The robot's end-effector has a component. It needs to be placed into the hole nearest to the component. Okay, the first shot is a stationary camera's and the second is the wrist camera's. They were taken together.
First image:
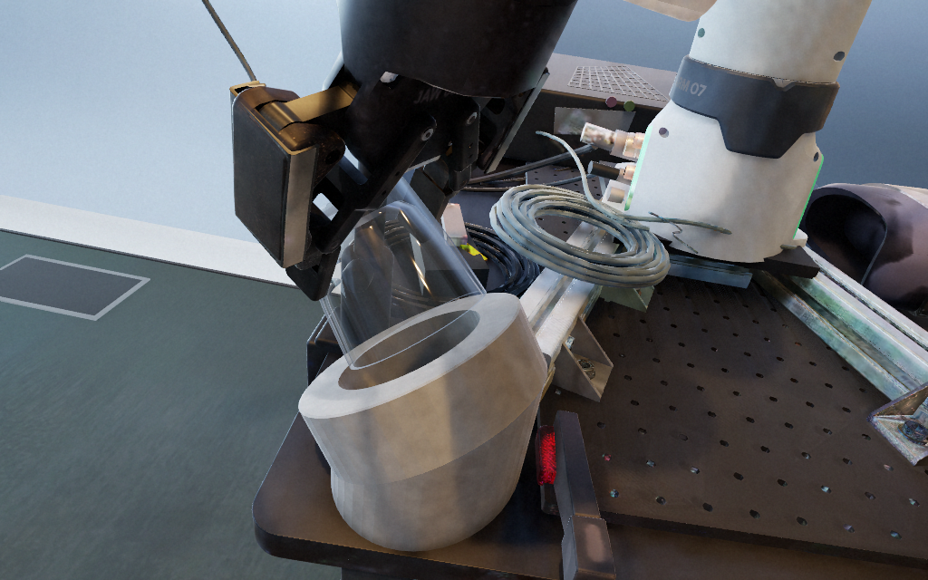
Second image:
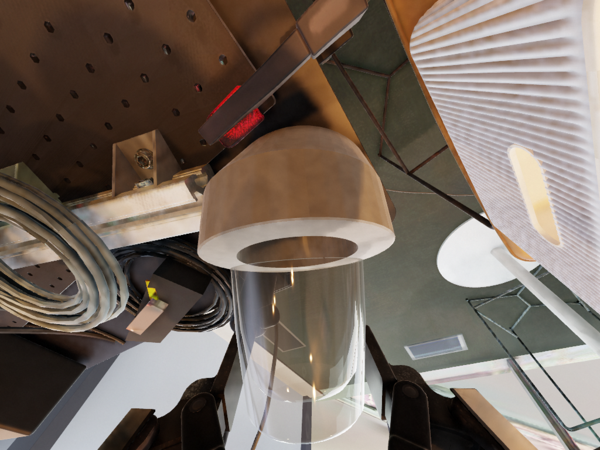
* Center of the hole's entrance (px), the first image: (409, 346)
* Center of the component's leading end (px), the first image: (418, 328)
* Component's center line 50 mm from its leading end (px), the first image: (368, 239)
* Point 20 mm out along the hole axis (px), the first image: (392, 312)
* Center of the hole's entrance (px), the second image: (297, 255)
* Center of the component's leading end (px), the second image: (297, 265)
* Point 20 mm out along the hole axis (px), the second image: (300, 286)
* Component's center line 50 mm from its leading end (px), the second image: (303, 359)
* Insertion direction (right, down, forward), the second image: [-0.07, -0.92, 0.37]
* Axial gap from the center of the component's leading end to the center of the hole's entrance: 9.5 mm
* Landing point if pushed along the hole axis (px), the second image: (296, 250)
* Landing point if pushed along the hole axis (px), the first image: (426, 344)

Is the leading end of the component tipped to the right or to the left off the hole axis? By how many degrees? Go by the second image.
Right, 0.5 deg

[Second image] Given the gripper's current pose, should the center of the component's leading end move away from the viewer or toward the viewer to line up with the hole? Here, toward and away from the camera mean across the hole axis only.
Away

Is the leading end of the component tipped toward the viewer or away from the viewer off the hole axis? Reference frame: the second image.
Toward

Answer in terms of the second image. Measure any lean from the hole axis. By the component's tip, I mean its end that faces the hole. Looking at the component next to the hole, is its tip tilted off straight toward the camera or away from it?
Its tip is tilted off toward the camera.

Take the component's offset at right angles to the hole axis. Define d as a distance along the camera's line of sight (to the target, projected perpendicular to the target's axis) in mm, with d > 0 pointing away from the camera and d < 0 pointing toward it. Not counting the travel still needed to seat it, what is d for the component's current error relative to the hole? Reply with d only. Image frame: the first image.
-10.5

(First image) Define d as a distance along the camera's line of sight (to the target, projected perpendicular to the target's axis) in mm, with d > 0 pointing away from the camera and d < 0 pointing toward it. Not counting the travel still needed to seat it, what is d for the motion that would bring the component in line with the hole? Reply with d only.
10.5

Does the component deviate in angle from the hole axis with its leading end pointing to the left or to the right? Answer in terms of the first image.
Right

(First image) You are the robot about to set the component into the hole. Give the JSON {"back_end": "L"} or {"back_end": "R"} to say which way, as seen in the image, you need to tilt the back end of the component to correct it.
{"back_end": "R"}
